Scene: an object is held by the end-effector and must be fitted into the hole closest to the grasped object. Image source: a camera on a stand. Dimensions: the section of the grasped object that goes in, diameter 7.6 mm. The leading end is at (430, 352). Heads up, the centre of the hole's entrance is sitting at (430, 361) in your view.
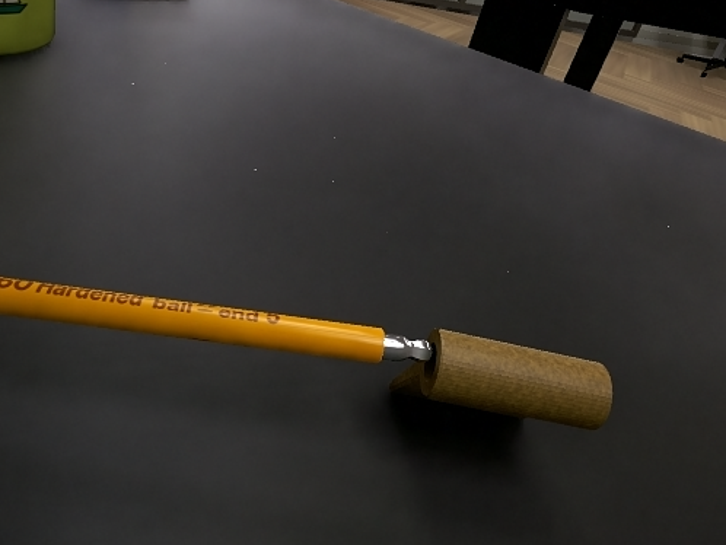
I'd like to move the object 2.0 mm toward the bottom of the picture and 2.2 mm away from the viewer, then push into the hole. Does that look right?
Not yet. Tilt the object's rear end 4° toward the top of the picture, pivoting on its leading end. Then make that move, and guide it straight in.
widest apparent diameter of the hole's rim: 39 px
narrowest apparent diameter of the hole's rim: 11 px
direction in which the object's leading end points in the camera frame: [0.98, 0.15, 0.09]
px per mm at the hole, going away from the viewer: 1.3
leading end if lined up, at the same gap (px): (425, 360)
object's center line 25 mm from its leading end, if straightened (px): (320, 329)
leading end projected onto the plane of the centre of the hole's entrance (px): (434, 353)
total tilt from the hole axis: 4°
